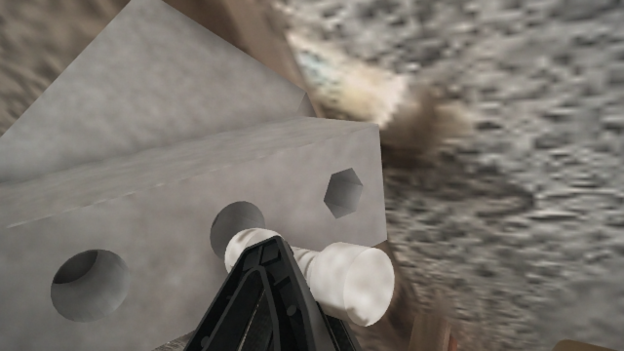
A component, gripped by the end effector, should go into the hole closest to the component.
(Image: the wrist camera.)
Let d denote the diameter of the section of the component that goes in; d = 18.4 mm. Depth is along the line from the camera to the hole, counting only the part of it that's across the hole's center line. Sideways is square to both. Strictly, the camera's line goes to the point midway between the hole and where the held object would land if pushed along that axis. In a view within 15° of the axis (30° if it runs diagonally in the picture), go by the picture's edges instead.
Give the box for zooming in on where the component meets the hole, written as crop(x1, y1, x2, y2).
crop(190, 51, 490, 351)
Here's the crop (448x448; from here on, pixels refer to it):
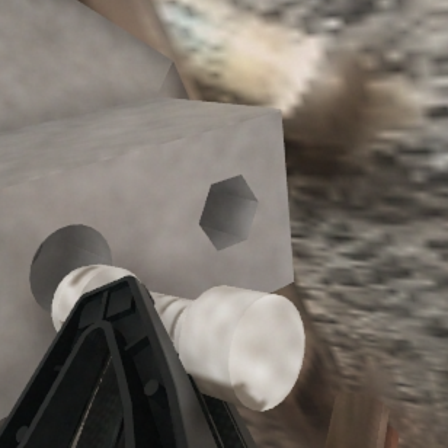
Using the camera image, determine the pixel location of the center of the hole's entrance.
(72, 270)
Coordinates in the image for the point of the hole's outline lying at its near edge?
(36, 251)
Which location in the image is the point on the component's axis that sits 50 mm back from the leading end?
(259, 350)
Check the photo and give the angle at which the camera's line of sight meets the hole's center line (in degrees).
34°
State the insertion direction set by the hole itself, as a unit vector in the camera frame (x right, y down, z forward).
[-0.61, -0.15, 0.77]
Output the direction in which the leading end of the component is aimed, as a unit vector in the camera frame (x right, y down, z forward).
[-0.68, -0.03, 0.73]
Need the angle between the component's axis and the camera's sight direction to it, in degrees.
37°
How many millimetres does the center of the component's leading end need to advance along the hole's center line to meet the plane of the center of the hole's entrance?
2.8 mm
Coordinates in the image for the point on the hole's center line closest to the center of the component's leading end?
(79, 273)
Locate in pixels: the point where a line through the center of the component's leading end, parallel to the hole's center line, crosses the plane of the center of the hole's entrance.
(77, 301)
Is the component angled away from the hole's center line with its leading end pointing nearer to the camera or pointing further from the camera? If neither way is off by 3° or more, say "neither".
neither
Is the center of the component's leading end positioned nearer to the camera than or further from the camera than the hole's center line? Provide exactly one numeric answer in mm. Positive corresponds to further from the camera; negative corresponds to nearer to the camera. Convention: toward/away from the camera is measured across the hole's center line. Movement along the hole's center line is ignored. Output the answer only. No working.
5.0
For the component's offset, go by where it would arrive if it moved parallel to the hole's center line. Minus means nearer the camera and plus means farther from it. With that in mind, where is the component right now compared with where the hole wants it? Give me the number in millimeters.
+5.0 mm
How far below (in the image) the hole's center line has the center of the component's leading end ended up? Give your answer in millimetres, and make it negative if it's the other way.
5.5
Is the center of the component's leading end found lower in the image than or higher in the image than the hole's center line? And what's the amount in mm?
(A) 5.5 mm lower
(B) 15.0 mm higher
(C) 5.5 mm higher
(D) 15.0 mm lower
A
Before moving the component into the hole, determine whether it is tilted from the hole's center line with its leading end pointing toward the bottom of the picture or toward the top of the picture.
Down
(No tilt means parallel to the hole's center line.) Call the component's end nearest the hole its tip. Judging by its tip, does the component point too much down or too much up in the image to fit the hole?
down
